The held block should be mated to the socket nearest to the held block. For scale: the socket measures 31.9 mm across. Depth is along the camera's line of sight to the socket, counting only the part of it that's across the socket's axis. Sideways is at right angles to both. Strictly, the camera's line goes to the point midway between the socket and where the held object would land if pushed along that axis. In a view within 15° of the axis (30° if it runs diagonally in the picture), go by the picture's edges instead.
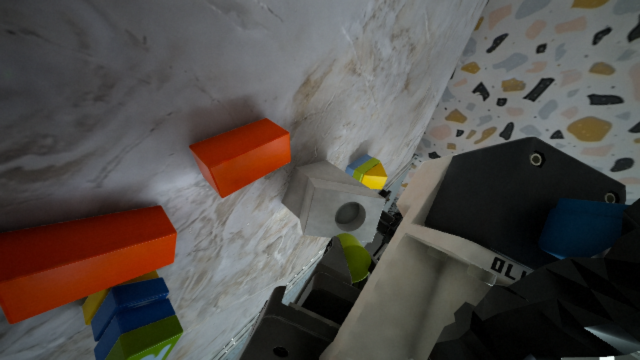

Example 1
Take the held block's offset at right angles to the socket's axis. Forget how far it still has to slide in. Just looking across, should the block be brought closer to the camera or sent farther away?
closer
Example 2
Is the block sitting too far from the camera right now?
Yes
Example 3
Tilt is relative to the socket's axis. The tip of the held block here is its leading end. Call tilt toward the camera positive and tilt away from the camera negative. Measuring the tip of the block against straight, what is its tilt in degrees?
-18.3°
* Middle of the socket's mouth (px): (350, 216)
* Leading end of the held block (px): (344, 247)
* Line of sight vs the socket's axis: 32.8°
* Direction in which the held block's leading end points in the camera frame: [-0.05, 0.02, 1.00]
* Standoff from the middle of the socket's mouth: 12.3 mm
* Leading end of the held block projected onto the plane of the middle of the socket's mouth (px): (340, 240)
